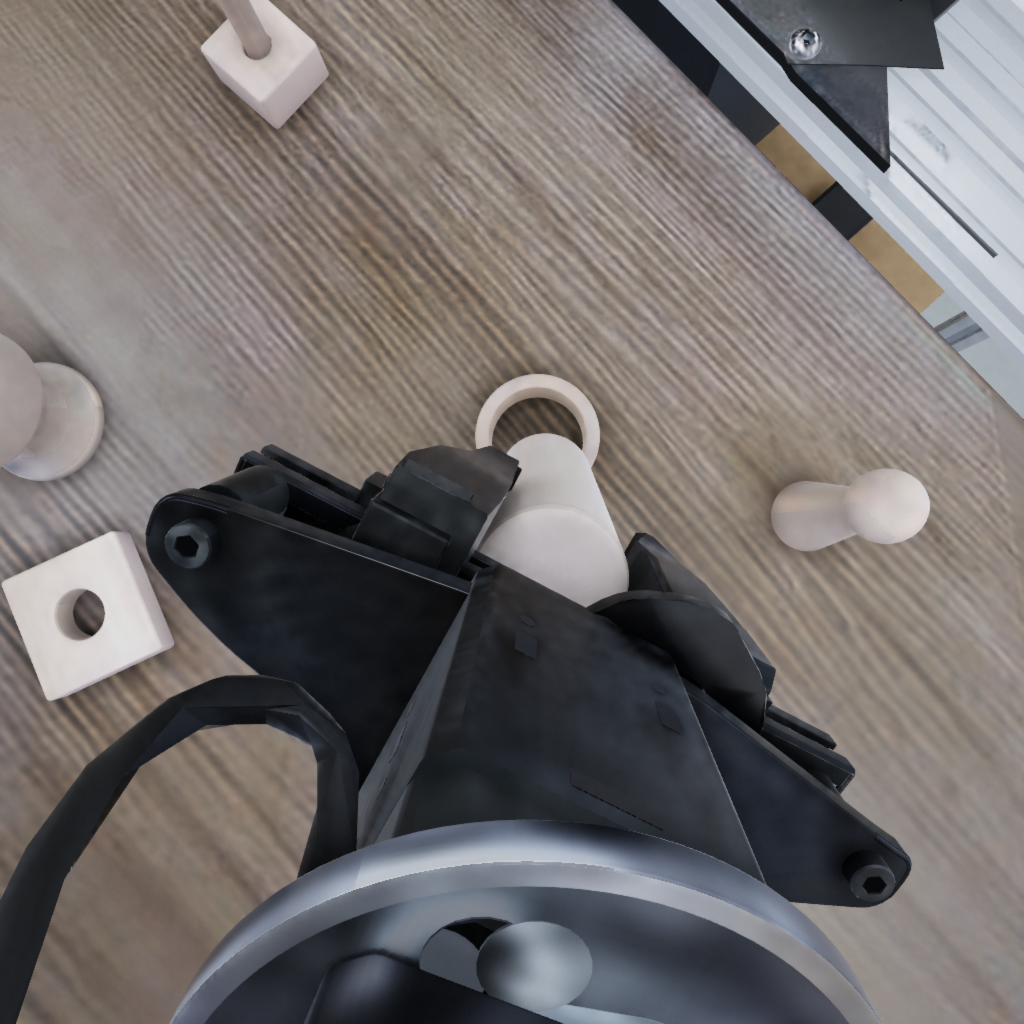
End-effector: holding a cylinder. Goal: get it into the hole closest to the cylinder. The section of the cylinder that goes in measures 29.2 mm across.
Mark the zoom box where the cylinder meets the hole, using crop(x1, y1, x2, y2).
crop(300, 280, 790, 770)
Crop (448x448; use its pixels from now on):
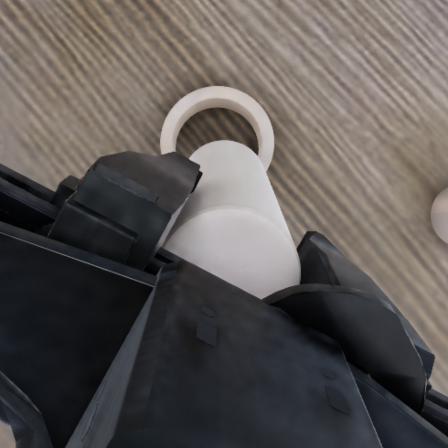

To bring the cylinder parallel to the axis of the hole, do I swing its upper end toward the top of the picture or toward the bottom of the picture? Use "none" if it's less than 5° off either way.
Up

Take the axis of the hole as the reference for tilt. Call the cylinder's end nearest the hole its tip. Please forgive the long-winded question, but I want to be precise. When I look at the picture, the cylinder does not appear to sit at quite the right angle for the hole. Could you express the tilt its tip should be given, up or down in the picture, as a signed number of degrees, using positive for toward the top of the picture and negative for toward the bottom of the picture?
-18°
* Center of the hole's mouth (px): (217, 141)
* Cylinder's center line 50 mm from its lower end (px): (226, 222)
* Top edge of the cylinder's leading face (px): (224, 140)

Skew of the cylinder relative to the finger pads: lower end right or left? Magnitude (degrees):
Left, 1°
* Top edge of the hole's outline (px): (216, 97)
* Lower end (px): (223, 182)
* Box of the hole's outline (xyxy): [172, 97, 261, 186]
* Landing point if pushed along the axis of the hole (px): (223, 184)
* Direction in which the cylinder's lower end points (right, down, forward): [0.04, -0.26, 0.97]

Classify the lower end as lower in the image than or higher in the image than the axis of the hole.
Lower
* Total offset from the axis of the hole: 15 mm
